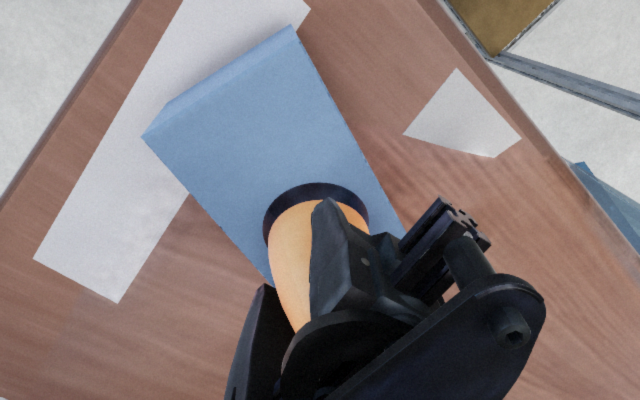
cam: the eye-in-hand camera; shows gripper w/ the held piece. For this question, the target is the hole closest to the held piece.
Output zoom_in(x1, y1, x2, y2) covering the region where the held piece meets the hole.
zoom_in(220, 170, 420, 370)
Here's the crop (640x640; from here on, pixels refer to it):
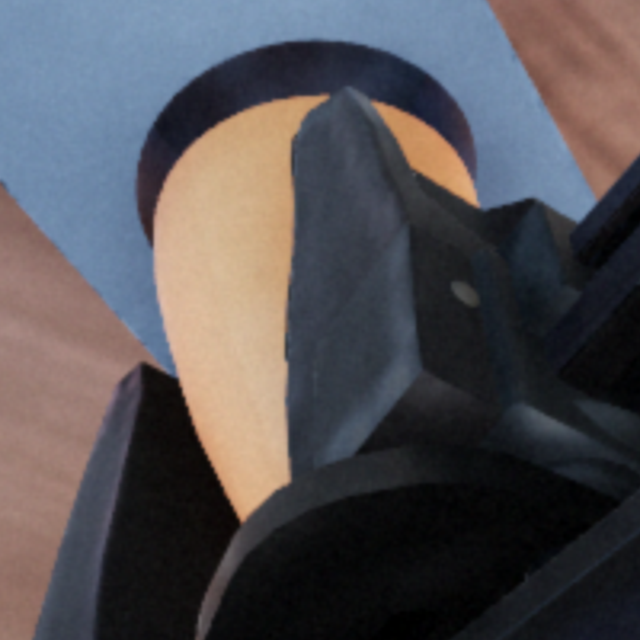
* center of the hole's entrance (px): [308, 188]
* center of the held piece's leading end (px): [315, 225]
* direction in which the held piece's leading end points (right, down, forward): [-0.10, -0.51, 0.86]
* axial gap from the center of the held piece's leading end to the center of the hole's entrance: 2.0 mm
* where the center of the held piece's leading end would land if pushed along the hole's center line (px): [313, 215]
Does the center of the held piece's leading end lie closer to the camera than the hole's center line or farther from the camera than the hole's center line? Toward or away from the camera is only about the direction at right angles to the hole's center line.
farther
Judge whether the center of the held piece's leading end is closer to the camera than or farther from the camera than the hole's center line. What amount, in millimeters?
farther, 3.7 mm
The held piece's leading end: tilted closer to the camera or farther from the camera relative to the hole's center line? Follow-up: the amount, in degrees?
closer, 1°
